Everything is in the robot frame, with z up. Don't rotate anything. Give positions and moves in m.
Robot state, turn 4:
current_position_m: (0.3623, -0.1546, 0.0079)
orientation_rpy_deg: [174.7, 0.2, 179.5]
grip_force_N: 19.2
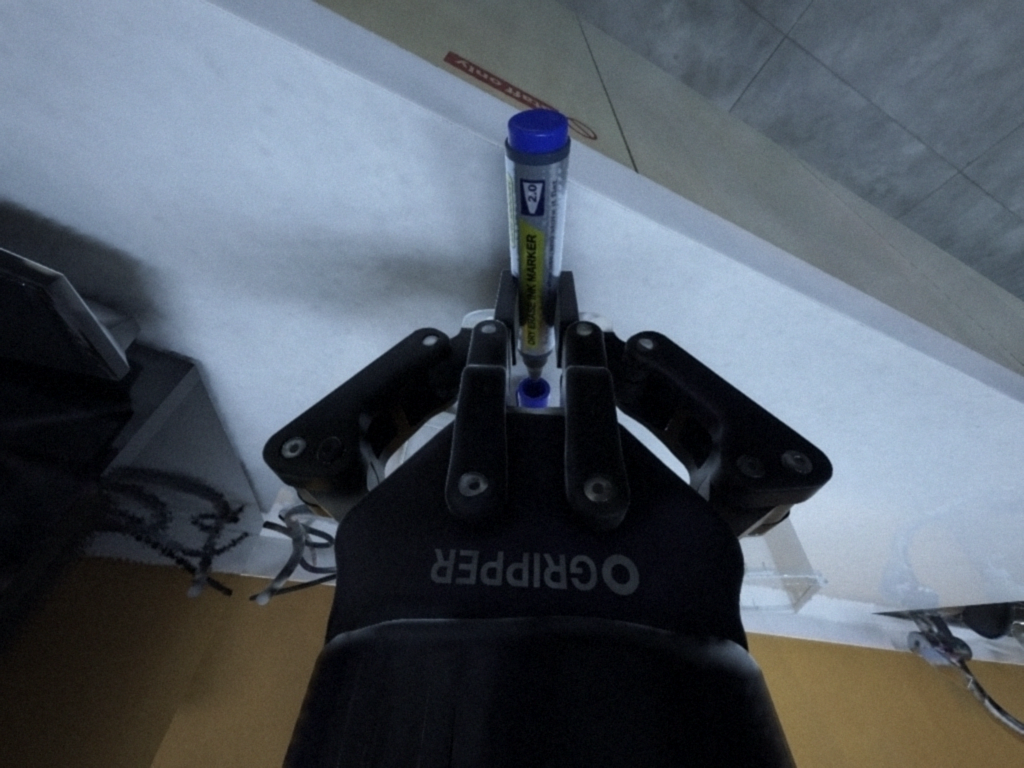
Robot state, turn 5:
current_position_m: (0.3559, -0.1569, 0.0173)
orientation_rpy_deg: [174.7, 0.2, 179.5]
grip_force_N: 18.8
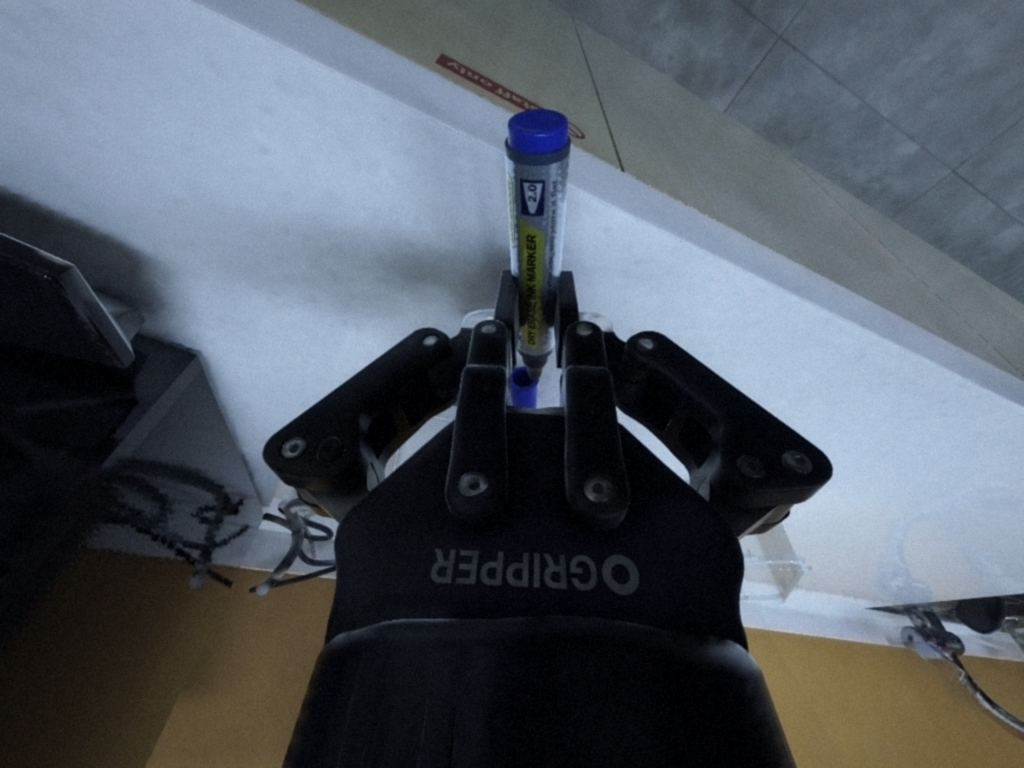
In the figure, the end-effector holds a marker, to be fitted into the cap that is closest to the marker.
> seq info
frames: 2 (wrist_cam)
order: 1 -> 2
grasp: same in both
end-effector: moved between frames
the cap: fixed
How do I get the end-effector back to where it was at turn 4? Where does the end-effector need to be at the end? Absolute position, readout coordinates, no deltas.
(0.3623, -0.1546, 0.0079)
